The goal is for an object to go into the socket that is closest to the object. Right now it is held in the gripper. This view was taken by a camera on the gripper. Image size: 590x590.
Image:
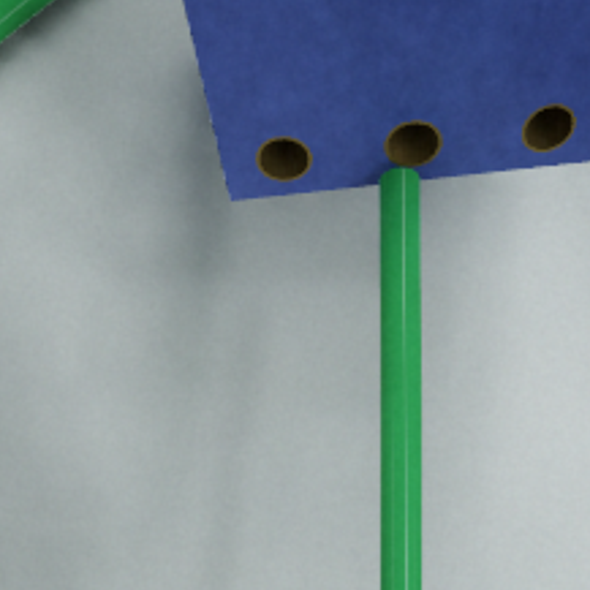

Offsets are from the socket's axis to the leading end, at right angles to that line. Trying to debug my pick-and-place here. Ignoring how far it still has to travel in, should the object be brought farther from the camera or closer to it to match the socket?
Closer
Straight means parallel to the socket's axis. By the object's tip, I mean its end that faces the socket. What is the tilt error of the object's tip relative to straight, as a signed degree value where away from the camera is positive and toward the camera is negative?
-10.6°
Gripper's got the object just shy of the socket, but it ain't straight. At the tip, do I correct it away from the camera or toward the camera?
Away
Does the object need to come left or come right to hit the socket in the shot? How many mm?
Right, 3 mm
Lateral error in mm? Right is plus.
-3 mm
